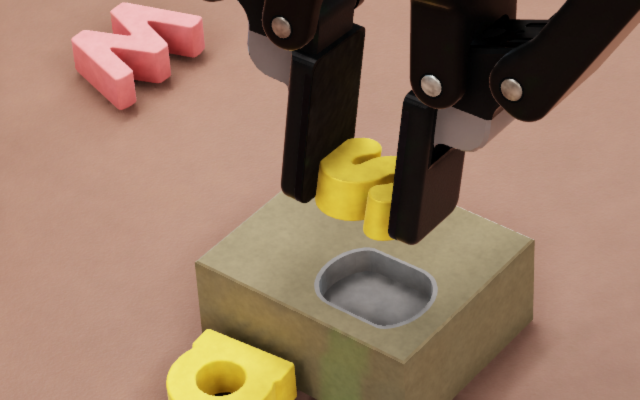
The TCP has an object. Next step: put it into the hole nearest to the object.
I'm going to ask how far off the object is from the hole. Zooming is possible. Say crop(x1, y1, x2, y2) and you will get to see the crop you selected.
crop(270, 160, 490, 380)
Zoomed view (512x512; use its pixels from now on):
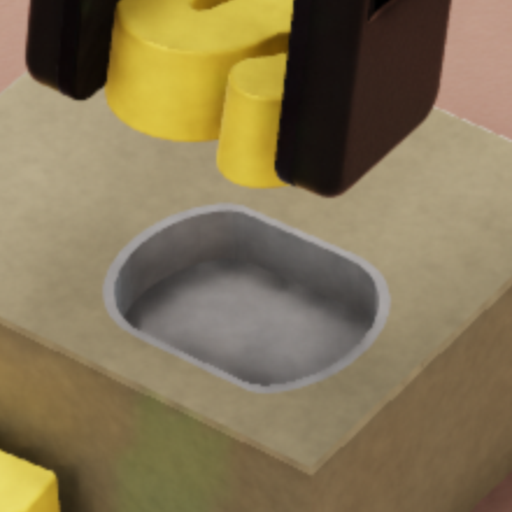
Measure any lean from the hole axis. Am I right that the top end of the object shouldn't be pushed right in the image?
Yes
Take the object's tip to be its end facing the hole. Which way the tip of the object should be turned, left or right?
It should be turned to the right.
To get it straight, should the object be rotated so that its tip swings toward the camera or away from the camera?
Away from the camera
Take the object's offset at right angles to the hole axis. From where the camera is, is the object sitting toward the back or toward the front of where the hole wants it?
back
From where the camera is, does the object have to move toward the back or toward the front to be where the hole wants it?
front
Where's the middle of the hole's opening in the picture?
x=245, y=296
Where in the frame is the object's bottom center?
x=231, y=111
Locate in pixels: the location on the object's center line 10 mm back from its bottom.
x=244, y=27
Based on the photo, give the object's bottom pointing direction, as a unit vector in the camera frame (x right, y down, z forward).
[-0.11, 0.81, 0.57]
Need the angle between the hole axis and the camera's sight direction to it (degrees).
49
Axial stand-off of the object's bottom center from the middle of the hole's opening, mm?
23 mm
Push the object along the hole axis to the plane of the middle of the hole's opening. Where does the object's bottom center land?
x=238, y=287
